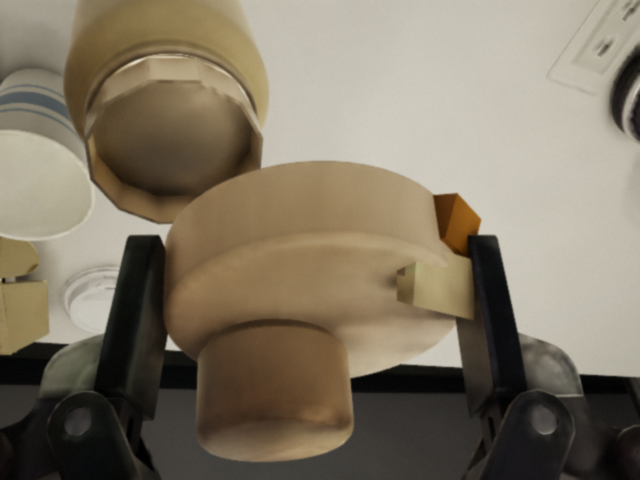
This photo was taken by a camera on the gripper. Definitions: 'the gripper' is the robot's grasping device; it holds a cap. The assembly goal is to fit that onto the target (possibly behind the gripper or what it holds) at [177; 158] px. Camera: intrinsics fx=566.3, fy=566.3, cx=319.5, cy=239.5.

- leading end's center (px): (311, 255)
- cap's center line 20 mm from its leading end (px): (316, 322)
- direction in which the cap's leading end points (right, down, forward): [-0.07, -0.81, 0.59]
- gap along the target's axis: 82.9 mm
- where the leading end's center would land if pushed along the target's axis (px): (260, 103)
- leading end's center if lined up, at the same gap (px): (195, 324)
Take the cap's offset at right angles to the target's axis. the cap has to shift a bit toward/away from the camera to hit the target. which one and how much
away, 17.0 mm
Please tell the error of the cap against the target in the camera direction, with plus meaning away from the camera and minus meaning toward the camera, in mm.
-17.0 mm
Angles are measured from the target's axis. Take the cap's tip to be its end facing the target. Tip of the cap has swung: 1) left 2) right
2
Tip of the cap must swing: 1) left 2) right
1
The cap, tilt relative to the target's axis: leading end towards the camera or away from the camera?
towards
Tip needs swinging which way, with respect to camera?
Away from the camera.
